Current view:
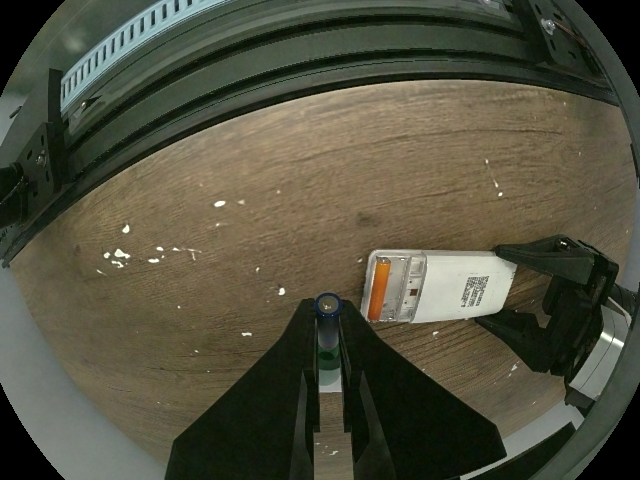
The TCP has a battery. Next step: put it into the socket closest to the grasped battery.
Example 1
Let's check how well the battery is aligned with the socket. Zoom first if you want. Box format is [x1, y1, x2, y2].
[280, 280, 380, 380]
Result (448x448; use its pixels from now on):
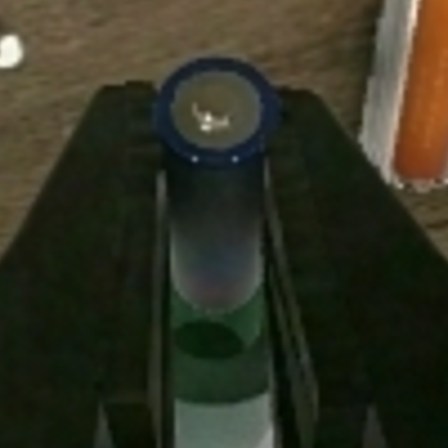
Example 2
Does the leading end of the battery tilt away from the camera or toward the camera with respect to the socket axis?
Away
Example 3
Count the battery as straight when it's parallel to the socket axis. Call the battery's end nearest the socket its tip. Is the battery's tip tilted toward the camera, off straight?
No.
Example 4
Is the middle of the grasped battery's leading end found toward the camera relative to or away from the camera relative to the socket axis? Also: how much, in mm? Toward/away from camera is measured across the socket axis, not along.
3.3 mm away
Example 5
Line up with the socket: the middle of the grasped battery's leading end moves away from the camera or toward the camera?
Toward
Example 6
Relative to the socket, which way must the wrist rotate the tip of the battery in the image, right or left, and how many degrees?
Left, 3 degrees
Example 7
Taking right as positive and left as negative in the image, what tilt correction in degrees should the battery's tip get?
-3°
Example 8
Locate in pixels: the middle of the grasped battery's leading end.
[217, 272]
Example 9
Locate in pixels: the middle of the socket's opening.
[212, 315]
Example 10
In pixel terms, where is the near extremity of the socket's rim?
[203, 359]
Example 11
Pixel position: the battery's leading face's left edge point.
[173, 265]
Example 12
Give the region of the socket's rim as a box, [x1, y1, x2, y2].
[163, 271, 261, 360]
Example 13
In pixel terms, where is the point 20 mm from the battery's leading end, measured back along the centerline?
[217, 212]
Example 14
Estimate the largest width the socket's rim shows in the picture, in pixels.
98
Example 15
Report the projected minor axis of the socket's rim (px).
88
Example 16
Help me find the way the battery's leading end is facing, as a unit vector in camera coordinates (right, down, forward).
[0.03, 0.67, 0.75]
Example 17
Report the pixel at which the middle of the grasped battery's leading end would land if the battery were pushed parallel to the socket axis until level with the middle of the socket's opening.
[213, 290]
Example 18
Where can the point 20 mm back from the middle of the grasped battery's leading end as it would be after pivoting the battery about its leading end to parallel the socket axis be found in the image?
[231, 195]
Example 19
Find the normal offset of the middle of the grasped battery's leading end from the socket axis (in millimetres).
3.3
